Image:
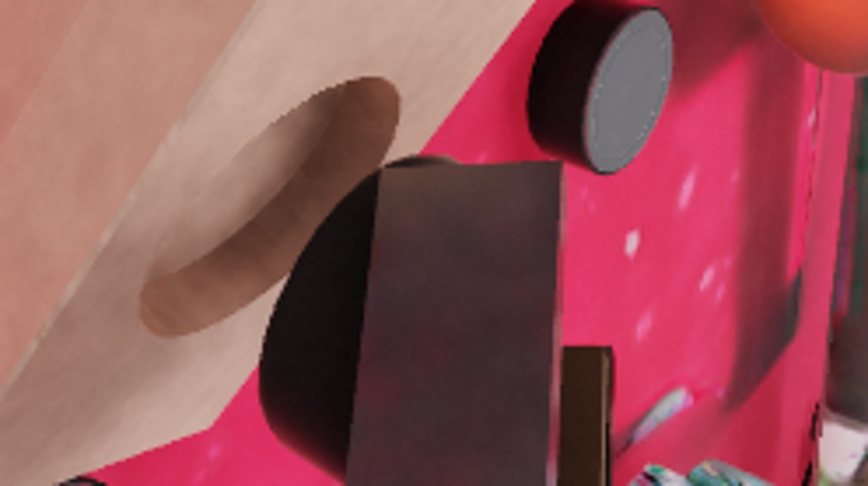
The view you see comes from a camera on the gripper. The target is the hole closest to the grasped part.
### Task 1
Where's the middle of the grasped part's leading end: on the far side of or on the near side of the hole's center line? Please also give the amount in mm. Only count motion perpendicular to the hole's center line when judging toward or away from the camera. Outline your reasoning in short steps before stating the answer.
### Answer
Leading end at (362, 300), hole at (275, 212)
Gap along the axis ≈ 13.8 mm
Pushed straight in, it lands at (274, 211)
Its miss has a component of 0.7 px to the near side
Scale that way ≈ 3.29 px/mm
Offset = 0.7 / 3.29 = 0.2 mm
Answer: near side, 0.2 mm

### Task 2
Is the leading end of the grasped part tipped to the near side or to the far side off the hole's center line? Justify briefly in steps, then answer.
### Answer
If it were straight, the grasped part would be seen about 75° from end-on
It's seen about 64° from end-on
Its rear end leans 75 - 64 = 11° to the near side, so its leading end points to the far side
Answer: far side

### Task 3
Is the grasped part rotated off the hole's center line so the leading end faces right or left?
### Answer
left
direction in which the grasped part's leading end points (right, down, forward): [-0.79, -0.45, 0.42]
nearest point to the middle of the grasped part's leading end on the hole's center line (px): (362, 300)
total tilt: 18°
